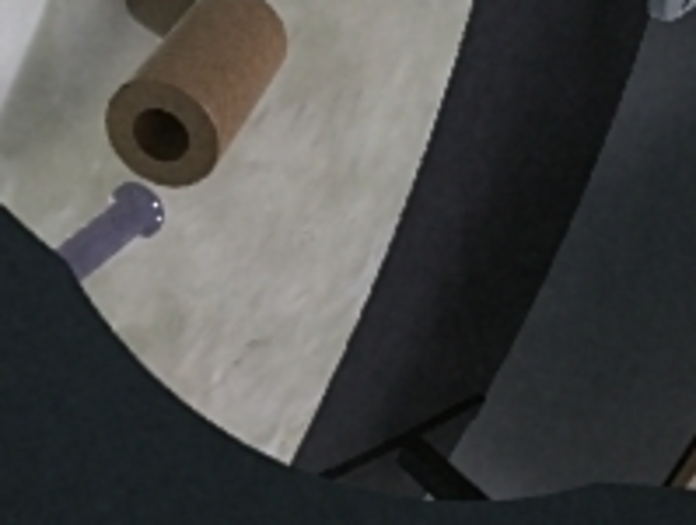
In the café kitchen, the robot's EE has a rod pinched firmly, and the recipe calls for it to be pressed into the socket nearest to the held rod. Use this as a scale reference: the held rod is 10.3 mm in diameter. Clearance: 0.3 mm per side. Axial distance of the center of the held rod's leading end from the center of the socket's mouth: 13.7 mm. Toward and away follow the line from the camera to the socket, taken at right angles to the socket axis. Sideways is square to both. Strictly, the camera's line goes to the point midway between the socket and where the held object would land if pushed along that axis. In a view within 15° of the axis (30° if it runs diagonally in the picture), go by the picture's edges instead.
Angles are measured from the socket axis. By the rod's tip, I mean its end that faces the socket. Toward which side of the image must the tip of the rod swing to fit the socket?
Left
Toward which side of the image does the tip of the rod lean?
Right
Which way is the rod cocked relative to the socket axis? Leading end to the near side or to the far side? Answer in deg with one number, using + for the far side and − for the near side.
-4
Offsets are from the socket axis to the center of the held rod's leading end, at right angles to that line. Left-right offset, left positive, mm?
-4.9 mm
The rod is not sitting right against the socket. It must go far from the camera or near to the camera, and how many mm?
Near to the camera, by 2.4 mm.
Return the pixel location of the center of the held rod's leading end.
[143, 204]
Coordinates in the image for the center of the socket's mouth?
[160, 135]
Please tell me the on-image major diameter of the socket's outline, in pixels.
62 px
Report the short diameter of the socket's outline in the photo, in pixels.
48 px
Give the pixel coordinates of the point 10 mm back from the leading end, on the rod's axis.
[106, 234]
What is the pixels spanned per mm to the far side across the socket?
4.4
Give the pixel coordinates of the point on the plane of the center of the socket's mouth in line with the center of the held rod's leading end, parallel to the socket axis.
[176, 160]
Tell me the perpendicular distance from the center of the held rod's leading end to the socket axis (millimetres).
5.5 mm
